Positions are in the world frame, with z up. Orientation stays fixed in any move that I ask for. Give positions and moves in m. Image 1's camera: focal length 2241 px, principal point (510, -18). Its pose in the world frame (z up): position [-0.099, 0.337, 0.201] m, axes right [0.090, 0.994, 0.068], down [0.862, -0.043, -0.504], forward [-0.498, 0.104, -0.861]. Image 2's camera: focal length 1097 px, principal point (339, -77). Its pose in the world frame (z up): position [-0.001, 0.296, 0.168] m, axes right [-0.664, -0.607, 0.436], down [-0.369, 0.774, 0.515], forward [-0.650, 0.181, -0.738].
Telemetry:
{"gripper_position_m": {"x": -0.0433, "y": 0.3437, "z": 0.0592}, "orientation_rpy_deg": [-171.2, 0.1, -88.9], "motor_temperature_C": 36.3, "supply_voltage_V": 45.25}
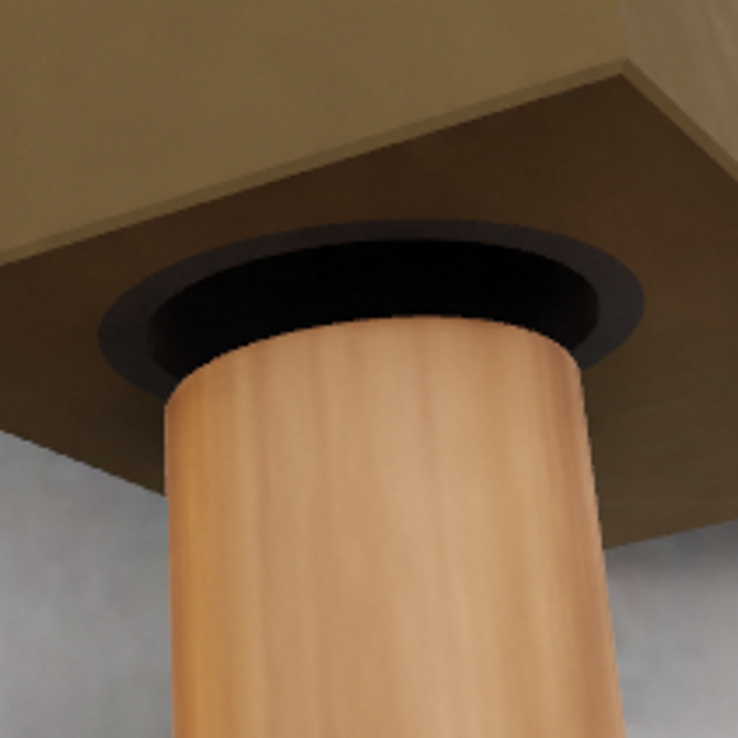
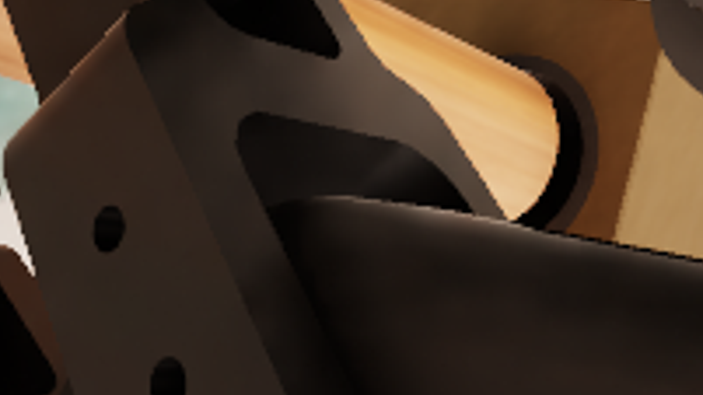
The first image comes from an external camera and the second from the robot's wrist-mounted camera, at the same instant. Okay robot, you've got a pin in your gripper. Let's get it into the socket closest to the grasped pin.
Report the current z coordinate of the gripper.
0.0592 m

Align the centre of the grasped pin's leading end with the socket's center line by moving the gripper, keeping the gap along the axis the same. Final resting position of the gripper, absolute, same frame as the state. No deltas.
{"x": -0.0433, "y": 0.3440, "z": 0.0595}

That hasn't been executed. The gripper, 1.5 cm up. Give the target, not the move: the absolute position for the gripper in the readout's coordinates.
{"x": -0.0433, "y": 0.3437, "z": 0.0742}
